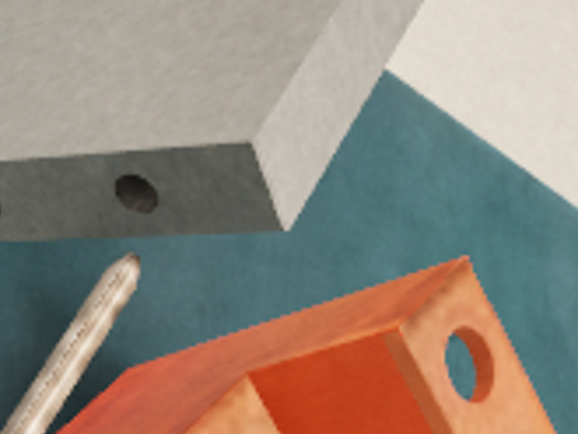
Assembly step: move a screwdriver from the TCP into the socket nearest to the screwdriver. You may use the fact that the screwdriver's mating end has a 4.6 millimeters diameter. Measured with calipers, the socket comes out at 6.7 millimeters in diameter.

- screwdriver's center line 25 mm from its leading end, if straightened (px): (47, 391)
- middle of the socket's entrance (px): (136, 194)
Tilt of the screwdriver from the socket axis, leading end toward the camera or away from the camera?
toward
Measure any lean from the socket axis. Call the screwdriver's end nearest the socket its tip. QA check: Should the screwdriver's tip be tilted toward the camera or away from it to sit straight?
The tip should be tilted 7.3° away from the camera.
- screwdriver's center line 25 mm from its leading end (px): (41, 403)
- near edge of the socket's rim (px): (145, 179)
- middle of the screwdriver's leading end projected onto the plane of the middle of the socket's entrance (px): (164, 211)
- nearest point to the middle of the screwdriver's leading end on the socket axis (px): (105, 240)
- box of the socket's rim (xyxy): [114, 174, 158, 214]
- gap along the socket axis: 9.4 mm
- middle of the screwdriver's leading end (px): (134, 258)
